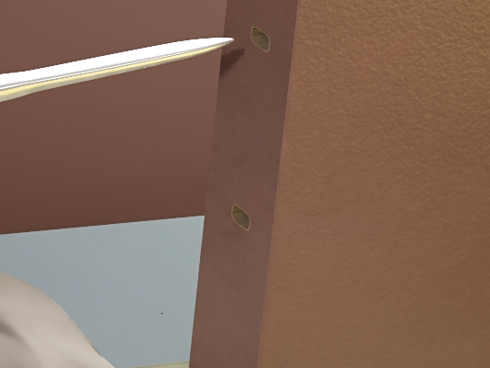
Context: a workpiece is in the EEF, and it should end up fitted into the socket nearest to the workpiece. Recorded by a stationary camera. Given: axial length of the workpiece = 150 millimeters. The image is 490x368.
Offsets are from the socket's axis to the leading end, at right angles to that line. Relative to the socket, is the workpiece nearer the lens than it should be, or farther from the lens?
Nearer
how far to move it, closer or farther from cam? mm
farther, 3.3 mm
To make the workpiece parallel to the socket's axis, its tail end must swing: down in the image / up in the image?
up
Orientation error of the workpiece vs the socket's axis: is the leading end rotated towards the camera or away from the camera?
away
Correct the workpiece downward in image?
Yes
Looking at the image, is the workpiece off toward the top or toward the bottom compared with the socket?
It's off toward the top of the image.
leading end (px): [233, 39]
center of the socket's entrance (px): [260, 39]
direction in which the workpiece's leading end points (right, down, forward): [0.79, -0.16, 0.59]
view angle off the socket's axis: 59.7°
